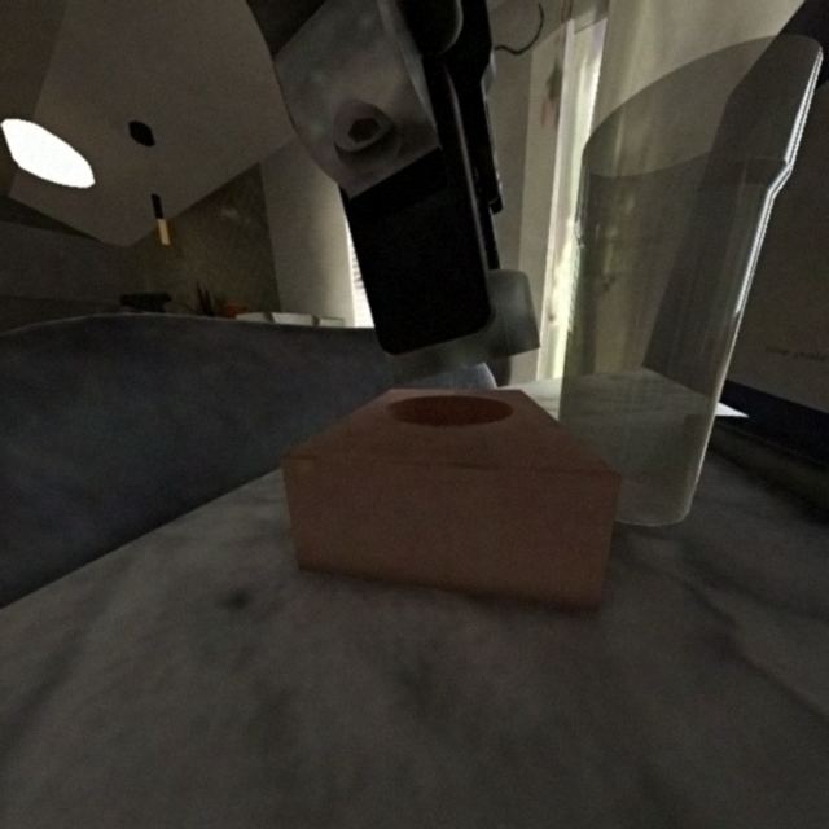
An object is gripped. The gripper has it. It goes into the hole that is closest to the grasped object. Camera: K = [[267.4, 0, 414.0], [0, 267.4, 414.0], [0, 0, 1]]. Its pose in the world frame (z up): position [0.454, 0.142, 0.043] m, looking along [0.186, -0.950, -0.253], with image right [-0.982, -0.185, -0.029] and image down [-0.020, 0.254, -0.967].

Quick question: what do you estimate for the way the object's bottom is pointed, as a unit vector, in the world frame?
[-0.23, 0.07, -0.97]
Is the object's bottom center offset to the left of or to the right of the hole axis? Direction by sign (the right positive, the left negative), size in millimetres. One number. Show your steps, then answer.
Bottom at (463,366), hole at (446,407)
Gap along the axis ≈ 12.3 mm
Pushed straight in, it lands at (462,413)
Its miss has a component of 15.7 px to the right
Scale that way ≈ 3.57 px/mm
Offset = 15.7 / 3.57 = 4.4 mm
Final answer: 4.4
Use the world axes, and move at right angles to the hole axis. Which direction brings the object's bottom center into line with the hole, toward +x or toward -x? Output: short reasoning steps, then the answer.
Move to the right ≈ -4.4 mm, along [-1.00, -0.04, 0.00]
Move away from the viewer ≈ 6.8 mm, along [0.04, -1.00, 0.00]
x: -4.4 × -1.0 + 6.8 × 0.04 = 4.7 mm
Final answer: +x
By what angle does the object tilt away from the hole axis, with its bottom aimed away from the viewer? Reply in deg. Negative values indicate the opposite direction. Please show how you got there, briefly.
If it were straight, the object would be seen about 85° from end-on
It's seen about 89° from end-on
Its back end leans 89 - 85 = 4° away from the viewer, so its bottom points toward the viewer
Final answer: -4
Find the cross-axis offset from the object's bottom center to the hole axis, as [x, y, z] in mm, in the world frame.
[4.7, -6.6, 0.0]
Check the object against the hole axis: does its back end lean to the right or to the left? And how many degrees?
left, 13 degrees
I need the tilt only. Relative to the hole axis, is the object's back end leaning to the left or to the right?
left
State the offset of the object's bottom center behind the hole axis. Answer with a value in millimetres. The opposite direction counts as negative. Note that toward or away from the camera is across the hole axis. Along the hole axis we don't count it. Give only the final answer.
-6.8
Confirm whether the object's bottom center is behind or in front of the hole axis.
in front
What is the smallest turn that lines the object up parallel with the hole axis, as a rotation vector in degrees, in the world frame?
[-4, -13, 0]
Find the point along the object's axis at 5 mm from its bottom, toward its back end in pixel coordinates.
(459,347)
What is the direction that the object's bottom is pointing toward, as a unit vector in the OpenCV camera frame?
[0.24, 0.96, 0.14]
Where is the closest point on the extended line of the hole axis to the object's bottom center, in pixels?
(447,365)
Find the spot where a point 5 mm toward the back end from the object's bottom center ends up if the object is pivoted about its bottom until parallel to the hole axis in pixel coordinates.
(463,346)
